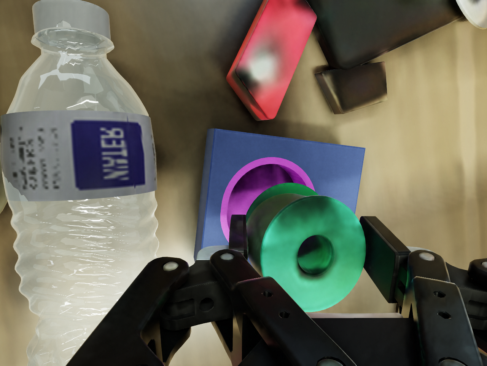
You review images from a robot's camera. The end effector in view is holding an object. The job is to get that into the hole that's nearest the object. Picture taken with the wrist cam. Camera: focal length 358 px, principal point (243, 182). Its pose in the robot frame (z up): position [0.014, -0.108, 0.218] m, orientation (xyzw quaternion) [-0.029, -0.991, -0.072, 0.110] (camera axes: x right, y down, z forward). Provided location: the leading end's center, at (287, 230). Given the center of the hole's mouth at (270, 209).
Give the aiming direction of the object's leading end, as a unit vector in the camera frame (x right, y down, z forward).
[-0.23, -0.14, 0.96]
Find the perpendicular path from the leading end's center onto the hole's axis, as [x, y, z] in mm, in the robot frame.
[3.4, -7.4, 0.0]
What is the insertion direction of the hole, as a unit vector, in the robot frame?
[0.00, 0.00, -1.00]
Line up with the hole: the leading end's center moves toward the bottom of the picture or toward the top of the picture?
up
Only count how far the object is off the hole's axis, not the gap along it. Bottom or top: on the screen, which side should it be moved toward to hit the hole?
top
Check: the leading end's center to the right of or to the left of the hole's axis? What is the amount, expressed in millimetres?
3.7 mm right
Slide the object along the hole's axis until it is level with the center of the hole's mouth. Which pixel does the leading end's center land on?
(276, 221)
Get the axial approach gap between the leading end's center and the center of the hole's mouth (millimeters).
18.4
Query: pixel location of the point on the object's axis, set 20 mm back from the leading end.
(302, 242)
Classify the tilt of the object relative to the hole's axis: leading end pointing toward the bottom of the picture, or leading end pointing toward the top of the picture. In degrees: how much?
0 degrees
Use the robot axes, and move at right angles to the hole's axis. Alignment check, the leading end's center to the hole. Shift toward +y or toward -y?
-y
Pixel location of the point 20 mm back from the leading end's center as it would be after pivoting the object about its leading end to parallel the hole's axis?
(301, 241)
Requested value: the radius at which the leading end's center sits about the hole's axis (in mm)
8.1
